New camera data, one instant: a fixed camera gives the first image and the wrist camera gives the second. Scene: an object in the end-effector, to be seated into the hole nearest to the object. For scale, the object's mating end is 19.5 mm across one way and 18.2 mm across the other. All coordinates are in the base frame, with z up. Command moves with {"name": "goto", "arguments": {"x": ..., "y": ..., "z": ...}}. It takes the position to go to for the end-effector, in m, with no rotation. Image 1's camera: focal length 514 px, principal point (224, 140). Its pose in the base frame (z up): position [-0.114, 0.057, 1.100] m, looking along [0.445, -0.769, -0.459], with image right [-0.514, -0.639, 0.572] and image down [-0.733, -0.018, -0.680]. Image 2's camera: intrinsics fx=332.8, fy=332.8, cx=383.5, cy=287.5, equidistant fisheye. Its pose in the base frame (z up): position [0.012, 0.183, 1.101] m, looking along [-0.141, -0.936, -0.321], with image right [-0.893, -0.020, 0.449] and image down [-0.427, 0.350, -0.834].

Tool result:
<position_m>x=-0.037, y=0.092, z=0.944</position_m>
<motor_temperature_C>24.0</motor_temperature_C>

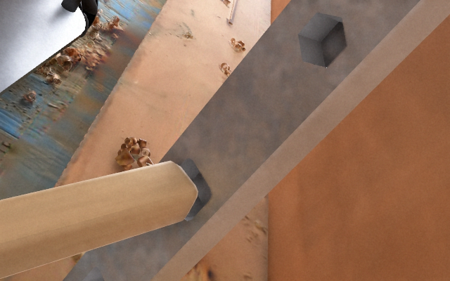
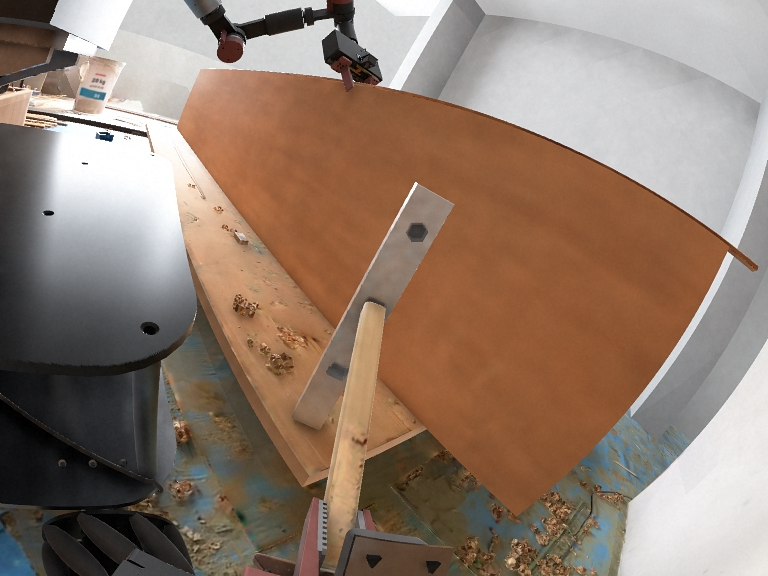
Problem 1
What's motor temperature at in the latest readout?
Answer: 24.0 C

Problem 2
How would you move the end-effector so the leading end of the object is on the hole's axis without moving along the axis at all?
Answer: {"name": "goto", "arguments": {"x": -0.037, "y": 0.092, "z": 0.944}}
